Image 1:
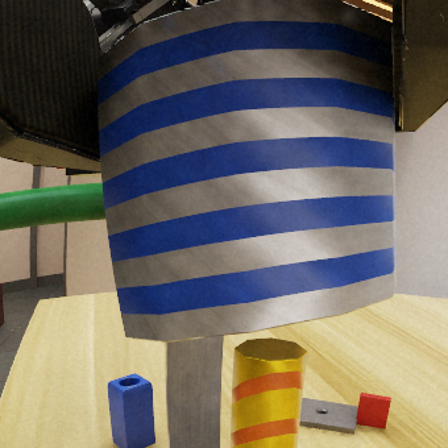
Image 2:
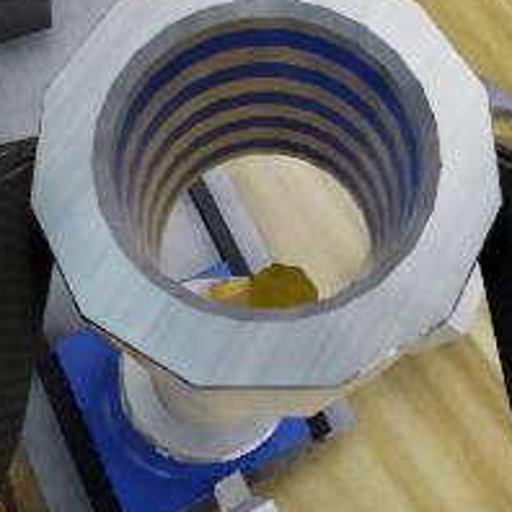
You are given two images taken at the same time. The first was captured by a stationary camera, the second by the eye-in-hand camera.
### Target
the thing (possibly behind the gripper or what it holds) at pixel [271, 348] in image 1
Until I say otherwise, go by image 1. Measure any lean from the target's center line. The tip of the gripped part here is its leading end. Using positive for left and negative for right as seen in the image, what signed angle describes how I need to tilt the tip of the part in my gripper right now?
12°
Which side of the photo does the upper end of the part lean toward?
The left.
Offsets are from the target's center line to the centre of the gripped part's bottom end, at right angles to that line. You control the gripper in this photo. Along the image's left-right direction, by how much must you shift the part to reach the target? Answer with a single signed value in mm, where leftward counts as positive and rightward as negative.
-2.8 mm
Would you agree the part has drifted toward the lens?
No
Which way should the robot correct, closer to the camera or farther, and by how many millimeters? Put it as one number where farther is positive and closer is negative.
-6.3 mm
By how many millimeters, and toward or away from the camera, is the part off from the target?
6.3 mm away from the camera.
